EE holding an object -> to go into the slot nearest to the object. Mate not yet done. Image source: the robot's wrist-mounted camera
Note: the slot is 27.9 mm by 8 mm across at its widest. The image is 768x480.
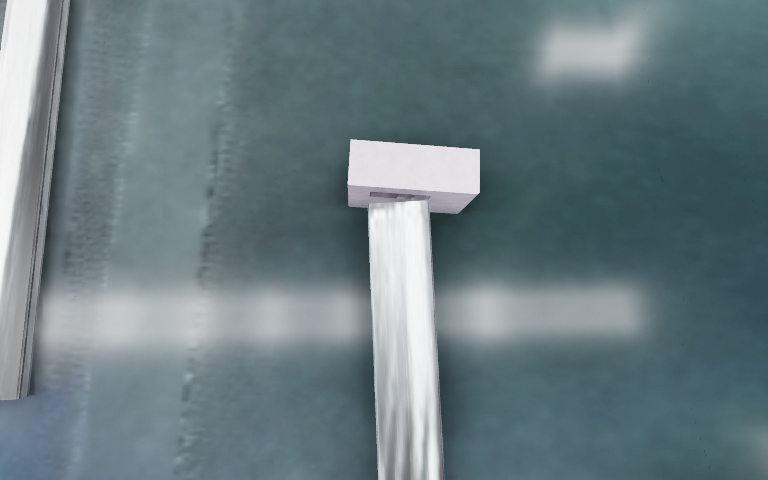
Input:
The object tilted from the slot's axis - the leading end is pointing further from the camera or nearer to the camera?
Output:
nearer

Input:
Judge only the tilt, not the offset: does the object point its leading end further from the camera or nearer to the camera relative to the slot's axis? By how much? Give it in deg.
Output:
nearer, 4°

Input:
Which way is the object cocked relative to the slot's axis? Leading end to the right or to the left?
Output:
left

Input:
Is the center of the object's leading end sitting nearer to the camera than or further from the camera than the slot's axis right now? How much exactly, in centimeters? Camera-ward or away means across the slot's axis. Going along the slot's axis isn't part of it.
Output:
nearer, 0.8 cm

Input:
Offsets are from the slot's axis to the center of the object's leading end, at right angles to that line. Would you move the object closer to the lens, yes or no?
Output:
No

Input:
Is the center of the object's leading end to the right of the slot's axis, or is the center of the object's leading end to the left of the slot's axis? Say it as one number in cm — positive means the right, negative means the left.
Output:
0.0

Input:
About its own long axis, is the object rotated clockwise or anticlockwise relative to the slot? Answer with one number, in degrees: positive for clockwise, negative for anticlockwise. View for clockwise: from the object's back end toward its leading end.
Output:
-8

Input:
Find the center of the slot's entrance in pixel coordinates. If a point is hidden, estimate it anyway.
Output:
(399, 196)

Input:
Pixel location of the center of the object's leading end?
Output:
(398, 203)

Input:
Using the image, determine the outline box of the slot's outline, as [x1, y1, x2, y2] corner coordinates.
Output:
[369, 191, 431, 200]

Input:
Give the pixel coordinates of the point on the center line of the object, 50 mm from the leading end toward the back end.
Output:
(403, 318)

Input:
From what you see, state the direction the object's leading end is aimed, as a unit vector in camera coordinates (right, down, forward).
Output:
[-0.04, -0.99, 0.11]

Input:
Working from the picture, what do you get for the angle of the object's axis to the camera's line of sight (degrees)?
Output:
79°

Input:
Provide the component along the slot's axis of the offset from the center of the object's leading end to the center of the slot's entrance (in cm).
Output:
0.6 cm

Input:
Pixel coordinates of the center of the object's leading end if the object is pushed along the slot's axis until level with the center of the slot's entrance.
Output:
(398, 190)
